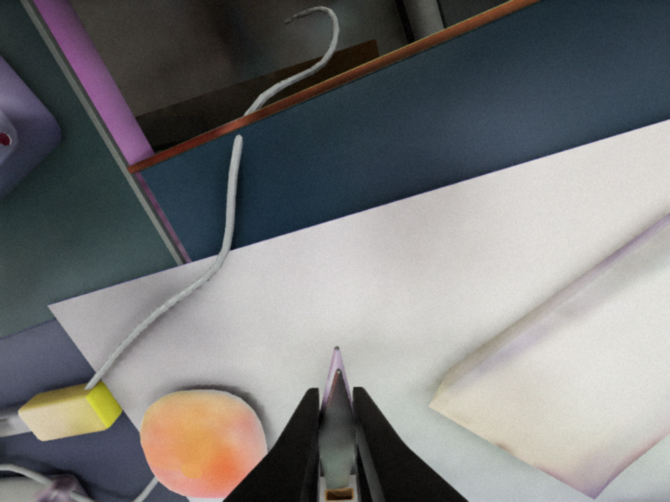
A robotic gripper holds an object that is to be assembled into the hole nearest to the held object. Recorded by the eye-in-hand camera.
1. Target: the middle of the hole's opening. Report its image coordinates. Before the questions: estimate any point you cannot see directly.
(339, 494)
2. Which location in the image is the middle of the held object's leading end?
(337, 486)
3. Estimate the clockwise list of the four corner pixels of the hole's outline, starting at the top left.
(326, 489), (351, 488), (352, 499), (326, 500)
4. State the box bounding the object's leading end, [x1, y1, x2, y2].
[327, 482, 346, 489]
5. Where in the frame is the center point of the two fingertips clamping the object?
(336, 403)
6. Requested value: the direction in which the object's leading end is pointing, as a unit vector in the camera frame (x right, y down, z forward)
[0.00, 0.66, 0.75]
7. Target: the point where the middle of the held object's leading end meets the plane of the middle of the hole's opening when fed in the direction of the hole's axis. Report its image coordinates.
(338, 487)
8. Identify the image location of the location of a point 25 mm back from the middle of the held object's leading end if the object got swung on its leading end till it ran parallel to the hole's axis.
(320, 473)
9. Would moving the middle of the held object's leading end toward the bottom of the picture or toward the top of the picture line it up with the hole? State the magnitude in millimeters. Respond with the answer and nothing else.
Down, 2.8 mm
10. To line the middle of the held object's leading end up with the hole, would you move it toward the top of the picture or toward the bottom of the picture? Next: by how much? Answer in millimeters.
Down, 2.8 mm
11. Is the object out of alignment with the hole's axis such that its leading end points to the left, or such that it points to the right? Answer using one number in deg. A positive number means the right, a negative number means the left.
-15
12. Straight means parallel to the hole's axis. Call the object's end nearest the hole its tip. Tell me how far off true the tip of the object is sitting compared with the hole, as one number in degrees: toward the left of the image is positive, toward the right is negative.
15°
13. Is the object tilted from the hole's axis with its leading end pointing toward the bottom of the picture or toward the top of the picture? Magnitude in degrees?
Up, 1°
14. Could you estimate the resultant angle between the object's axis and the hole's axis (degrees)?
15°
